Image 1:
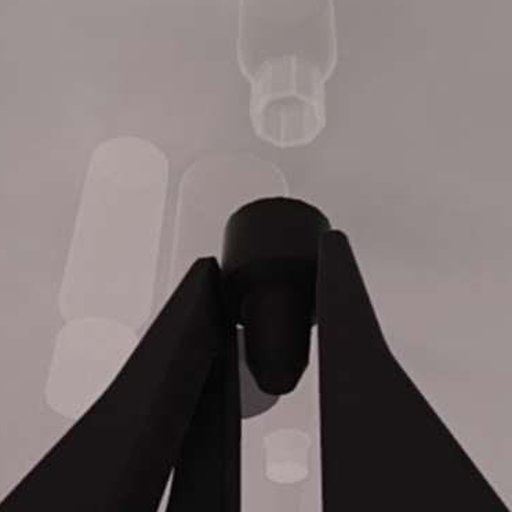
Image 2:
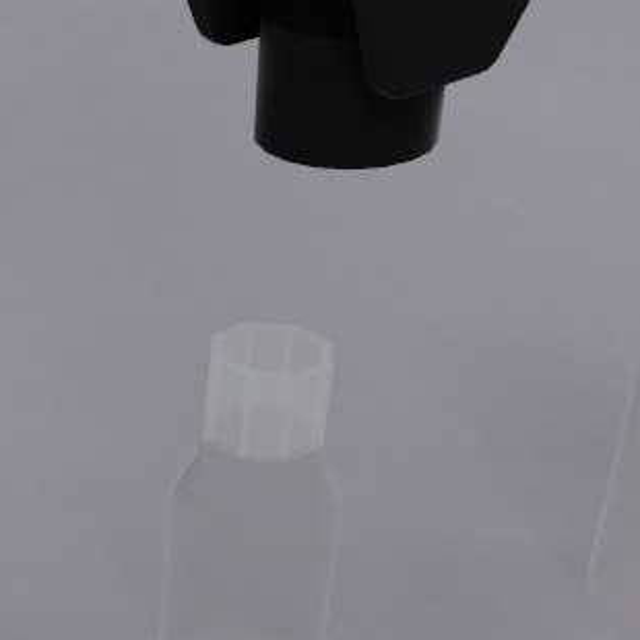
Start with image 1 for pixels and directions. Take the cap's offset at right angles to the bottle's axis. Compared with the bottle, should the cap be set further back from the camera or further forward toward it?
Further forward

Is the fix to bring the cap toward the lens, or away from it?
Toward the lens, 4.7 mm.

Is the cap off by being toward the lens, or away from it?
Away from the lens, 4.7 mm.

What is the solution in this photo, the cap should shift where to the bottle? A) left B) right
B

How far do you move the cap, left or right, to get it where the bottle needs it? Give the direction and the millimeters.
1.8 mm right

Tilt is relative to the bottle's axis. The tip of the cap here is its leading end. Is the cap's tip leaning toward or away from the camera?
It's leaning away from the camera.

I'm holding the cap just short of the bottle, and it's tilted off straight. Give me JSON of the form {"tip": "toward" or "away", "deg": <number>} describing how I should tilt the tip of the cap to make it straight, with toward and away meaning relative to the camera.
{"tip": "toward", "deg": 3}

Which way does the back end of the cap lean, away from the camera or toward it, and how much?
Toward the camera, 3 degrees.
